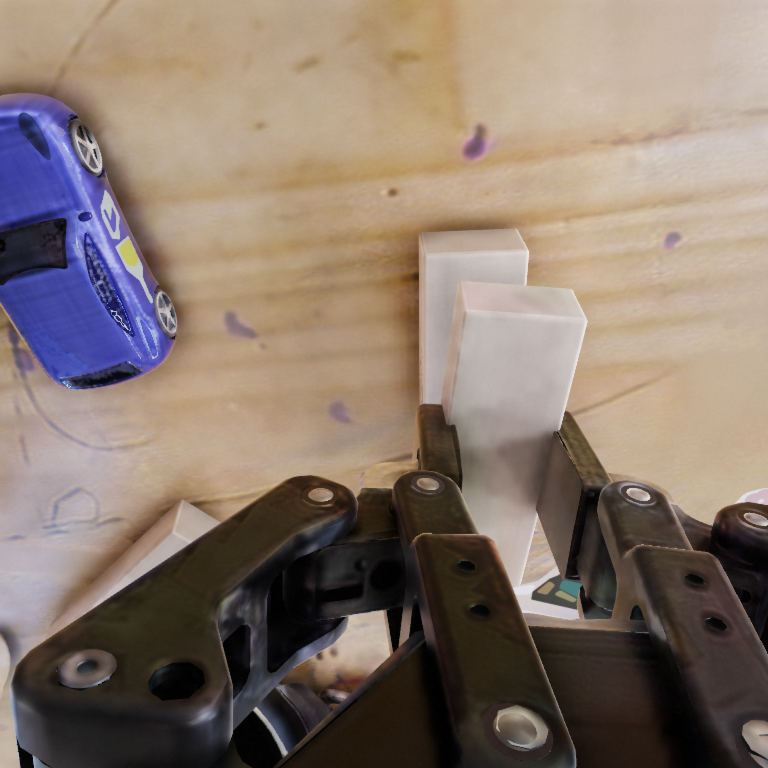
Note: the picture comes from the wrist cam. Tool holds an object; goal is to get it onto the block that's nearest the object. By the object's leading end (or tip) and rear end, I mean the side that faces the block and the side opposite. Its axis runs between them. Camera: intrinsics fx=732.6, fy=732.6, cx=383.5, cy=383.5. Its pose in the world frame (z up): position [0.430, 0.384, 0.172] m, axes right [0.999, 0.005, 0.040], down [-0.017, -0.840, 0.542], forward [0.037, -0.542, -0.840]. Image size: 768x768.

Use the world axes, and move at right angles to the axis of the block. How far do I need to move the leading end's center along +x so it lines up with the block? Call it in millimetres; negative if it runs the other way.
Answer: -2
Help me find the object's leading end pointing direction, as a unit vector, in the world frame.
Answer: [0.05, 0.00, -1.00]
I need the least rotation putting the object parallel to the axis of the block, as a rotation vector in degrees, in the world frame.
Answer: [0, 3, 0]
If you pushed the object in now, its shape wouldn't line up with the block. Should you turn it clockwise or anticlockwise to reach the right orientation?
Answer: Turn it anticlockwise.
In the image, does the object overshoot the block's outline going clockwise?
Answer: Yes.
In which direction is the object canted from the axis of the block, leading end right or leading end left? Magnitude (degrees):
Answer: right, 3°
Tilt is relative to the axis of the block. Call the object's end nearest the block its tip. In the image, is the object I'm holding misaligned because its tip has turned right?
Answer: Yes
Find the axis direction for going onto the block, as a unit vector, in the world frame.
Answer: [0.00, 0.00, -1.00]
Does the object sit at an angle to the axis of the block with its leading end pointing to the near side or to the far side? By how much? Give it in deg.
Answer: far side, 1°
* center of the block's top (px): (471, 389)
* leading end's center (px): (488, 427)
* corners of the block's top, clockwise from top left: (422, 255), (531, 250), (510, 497), (422, 502)
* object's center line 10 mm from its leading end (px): (493, 453)
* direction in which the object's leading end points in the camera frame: [0.01, -0.54, 0.84]
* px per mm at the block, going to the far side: 3.2
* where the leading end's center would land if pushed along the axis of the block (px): (477, 388)
